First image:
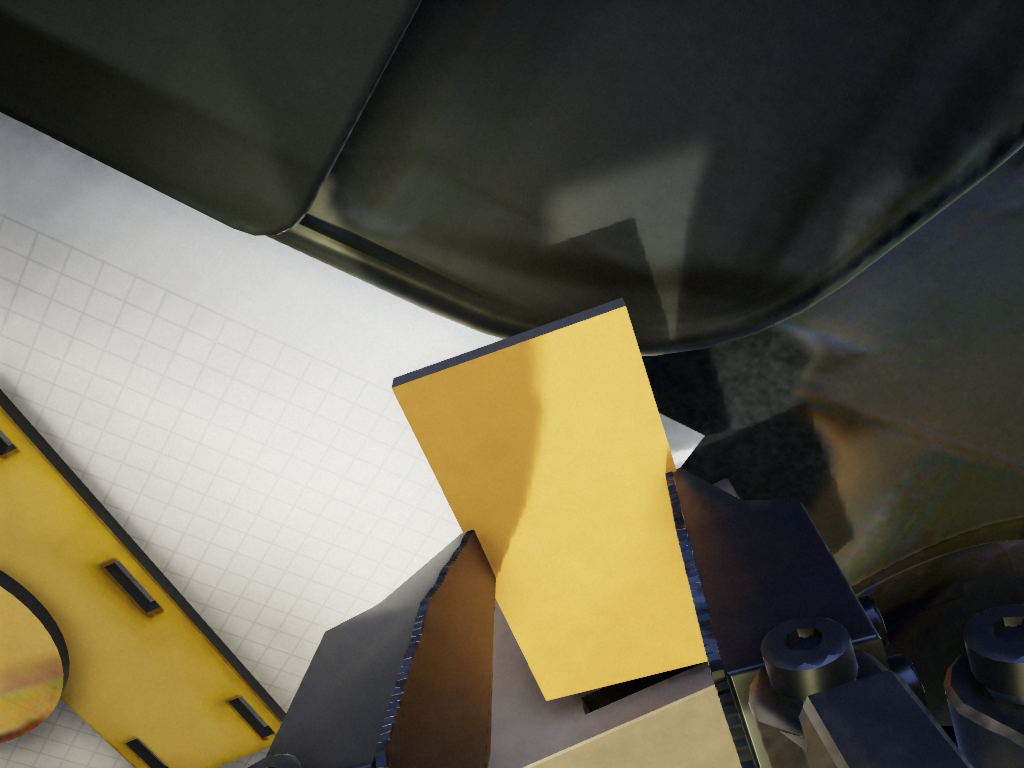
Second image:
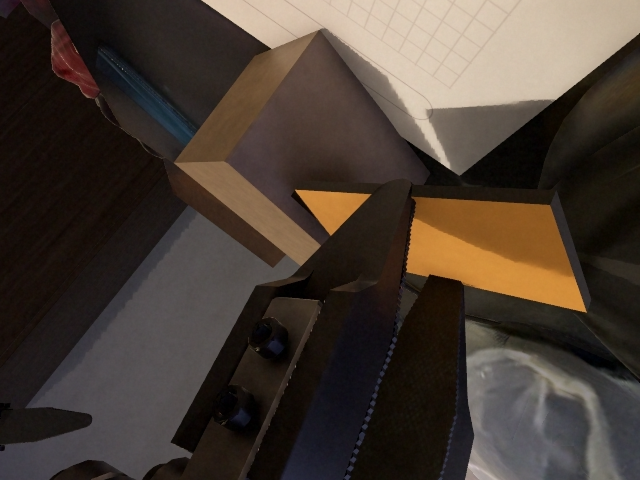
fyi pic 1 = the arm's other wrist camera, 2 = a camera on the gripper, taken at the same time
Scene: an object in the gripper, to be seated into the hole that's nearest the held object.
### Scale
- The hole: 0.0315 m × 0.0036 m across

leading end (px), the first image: (638, 674)
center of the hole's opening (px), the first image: (670, 667)
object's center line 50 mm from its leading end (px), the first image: (538, 415)
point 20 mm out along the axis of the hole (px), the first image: (624, 586)
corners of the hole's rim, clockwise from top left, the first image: (580, 697), (755, 620), (763, 636), (584, 714)
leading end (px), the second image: (325, 222)
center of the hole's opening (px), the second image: (330, 225)
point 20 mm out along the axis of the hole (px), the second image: (380, 233)
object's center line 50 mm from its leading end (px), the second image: (508, 250)
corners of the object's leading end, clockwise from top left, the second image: (297, 180), (354, 250), (349, 259), (290, 189)
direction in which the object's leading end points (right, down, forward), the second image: [-0.69, -0.13, 0.71]
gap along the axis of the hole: 3.8 mm
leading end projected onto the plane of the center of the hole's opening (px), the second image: (316, 221)
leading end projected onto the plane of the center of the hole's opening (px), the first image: (647, 688)
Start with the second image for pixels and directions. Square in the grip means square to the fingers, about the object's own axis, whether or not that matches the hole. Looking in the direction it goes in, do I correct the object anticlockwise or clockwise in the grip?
clockwise
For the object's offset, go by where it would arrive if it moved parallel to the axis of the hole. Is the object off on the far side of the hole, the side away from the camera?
No
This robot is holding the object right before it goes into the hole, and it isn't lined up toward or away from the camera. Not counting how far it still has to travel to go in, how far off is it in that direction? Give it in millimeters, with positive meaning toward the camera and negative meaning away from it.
+5.1 mm
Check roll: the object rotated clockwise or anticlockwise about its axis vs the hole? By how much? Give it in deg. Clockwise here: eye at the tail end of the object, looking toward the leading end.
clockwise, 4°
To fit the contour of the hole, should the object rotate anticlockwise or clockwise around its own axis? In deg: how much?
anticlockwise, 4°
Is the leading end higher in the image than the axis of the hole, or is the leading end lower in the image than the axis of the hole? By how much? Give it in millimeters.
higher, 0.4 mm
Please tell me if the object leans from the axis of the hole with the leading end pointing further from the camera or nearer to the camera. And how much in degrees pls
nearer, 8°
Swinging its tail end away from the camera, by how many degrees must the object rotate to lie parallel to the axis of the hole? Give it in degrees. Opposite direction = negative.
-8
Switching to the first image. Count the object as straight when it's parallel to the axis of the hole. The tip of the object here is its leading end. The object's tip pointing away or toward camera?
toward
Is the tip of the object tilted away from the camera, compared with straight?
No
